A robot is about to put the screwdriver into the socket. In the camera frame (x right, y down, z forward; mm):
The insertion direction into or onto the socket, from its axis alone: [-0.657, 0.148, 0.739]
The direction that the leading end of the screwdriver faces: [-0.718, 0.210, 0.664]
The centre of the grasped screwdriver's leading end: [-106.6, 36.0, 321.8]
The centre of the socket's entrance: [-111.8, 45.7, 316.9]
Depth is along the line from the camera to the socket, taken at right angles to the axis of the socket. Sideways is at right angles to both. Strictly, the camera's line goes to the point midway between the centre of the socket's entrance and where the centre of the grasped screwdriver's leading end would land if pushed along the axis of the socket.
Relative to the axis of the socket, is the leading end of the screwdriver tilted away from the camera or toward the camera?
Toward

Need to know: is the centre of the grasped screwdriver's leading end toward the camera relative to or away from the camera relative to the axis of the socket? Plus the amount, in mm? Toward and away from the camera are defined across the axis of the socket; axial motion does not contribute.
Away, 8 mm

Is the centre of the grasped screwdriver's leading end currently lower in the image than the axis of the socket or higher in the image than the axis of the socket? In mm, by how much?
Higher, 9 mm

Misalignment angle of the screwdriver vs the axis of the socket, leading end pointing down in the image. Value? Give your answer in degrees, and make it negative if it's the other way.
3
